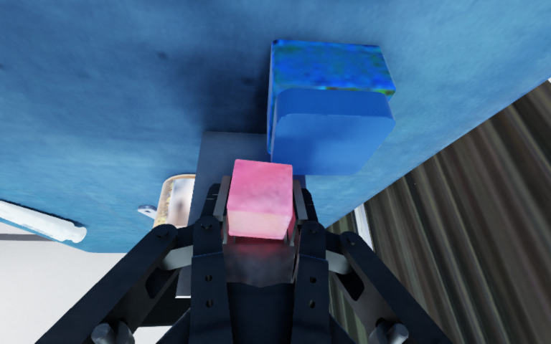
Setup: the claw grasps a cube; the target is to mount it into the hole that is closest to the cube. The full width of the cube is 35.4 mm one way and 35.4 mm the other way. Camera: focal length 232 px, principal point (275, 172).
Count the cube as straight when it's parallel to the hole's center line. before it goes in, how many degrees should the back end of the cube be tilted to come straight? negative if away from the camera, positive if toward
+8°

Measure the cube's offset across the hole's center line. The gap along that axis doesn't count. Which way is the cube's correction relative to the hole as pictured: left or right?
Right

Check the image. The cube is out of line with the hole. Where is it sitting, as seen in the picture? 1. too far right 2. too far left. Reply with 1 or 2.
2

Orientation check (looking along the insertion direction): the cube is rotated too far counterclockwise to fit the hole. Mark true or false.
False

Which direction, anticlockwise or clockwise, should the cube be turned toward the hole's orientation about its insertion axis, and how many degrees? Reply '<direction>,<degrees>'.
anticlockwise,4

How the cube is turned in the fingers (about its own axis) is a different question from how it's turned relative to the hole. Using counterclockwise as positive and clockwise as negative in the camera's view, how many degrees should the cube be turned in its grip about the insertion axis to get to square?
+3°

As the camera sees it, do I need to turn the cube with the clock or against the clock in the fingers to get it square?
against
